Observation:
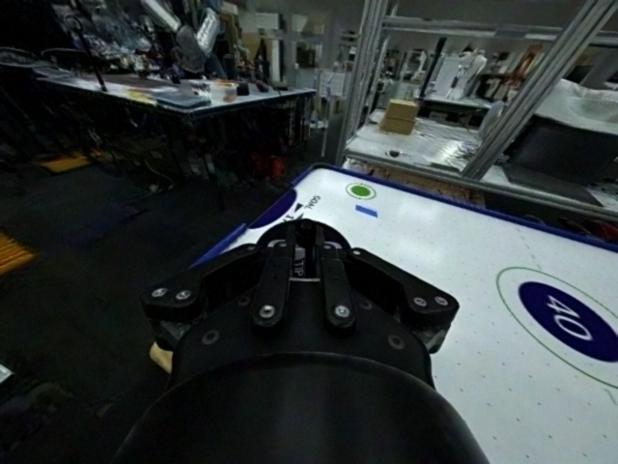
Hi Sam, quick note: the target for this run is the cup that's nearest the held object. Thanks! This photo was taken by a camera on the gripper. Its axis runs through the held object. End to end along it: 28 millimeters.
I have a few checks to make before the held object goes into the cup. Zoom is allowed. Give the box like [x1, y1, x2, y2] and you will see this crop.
[200, 200, 390, 390]
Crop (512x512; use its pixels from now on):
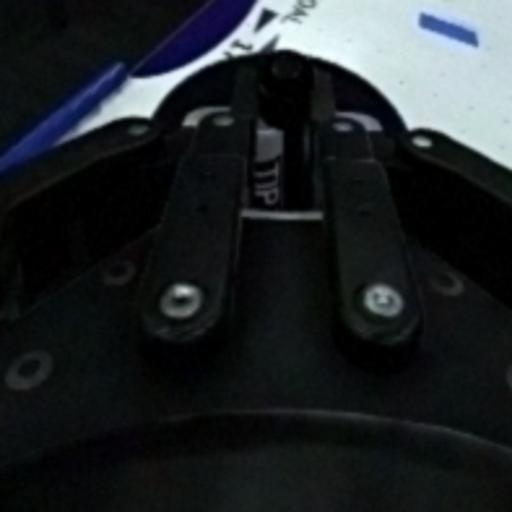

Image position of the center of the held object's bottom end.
(282, 109)

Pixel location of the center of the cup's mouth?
(281, 138)

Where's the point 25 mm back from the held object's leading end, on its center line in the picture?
(285, 71)

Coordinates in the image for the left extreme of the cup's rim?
(152, 126)

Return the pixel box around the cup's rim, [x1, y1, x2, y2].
[148, 54, 409, 261]

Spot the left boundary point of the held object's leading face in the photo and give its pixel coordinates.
(258, 106)

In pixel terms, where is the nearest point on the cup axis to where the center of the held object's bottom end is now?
(282, 128)

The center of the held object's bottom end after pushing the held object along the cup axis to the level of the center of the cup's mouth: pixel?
(281, 118)

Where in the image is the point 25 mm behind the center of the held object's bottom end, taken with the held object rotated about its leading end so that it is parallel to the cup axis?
(287, 51)

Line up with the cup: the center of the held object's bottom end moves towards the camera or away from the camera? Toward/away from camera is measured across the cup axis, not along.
Towards

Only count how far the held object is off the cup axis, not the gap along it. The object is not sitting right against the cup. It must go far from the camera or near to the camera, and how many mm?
Near to the camera, by 9 mm.

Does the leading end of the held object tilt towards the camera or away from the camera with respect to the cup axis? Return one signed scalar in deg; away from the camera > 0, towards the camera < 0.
18

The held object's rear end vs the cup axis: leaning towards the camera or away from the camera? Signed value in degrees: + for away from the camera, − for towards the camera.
-18
